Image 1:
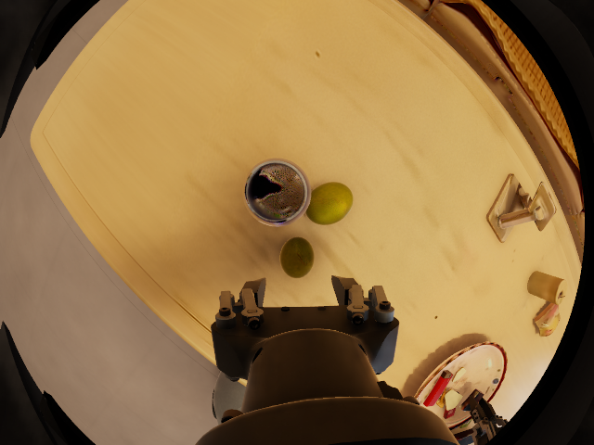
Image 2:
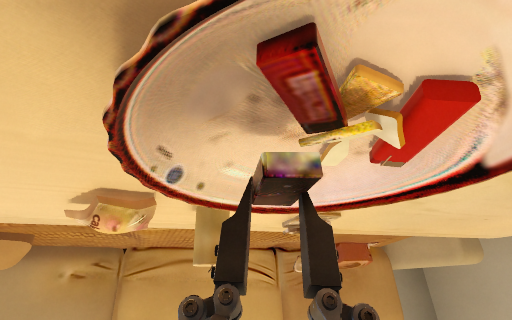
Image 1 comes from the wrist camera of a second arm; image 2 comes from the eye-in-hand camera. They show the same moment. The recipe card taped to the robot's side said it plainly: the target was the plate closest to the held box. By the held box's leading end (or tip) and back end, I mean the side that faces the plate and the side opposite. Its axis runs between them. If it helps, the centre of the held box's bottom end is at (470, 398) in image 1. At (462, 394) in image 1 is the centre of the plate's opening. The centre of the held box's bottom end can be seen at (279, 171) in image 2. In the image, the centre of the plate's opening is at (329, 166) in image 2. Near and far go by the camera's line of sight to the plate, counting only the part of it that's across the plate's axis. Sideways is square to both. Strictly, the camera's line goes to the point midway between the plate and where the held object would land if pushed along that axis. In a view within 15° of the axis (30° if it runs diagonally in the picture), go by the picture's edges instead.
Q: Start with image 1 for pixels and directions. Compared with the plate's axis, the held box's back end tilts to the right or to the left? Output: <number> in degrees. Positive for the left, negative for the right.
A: 0
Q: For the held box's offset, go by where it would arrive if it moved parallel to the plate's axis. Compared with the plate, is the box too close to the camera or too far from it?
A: Too far
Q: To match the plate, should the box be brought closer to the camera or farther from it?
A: Closer
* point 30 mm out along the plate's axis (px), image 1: (470, 403)
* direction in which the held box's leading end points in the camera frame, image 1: [-0.02, -0.09, 1.00]
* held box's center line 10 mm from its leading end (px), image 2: (280, 188)
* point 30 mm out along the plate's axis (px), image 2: (338, 218)
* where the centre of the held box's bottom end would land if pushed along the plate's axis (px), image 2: (278, 162)
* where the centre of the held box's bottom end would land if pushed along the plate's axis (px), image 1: (469, 397)
